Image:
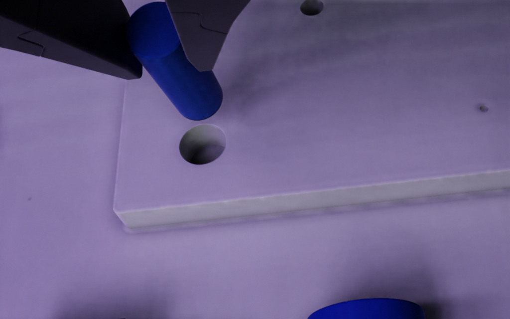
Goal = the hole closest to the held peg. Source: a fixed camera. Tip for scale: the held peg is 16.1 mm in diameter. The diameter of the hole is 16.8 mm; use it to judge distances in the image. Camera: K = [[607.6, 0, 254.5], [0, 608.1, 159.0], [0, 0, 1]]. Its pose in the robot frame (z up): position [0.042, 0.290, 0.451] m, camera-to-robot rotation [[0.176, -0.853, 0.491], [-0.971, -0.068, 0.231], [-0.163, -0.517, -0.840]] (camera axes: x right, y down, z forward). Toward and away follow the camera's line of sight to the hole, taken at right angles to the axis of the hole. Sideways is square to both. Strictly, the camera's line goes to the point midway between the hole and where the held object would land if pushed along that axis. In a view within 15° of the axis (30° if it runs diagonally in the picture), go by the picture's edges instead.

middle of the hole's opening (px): (202, 143)
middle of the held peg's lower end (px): (199, 98)
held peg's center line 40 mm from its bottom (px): (164, 44)
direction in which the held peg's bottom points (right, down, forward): [0.14, 0.26, 0.96]
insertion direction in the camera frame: [0.16, 0.52, 0.84]
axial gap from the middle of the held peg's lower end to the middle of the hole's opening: 19 mm
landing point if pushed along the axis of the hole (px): (211, 129)
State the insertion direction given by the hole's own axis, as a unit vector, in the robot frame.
[0.00, 0.00, -1.00]
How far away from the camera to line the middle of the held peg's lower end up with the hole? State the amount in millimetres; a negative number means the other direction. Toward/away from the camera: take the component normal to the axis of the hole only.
-4
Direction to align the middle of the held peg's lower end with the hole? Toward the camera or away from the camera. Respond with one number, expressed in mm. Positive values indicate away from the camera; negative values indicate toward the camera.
-4
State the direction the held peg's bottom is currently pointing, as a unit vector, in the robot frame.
[0.27, 0.06, -0.96]
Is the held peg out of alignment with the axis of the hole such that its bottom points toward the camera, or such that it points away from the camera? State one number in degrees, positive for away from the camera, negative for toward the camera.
15
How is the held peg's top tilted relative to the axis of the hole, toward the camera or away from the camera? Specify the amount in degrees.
toward, 15°
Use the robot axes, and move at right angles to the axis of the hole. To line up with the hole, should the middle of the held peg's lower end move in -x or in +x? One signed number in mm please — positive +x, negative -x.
-6
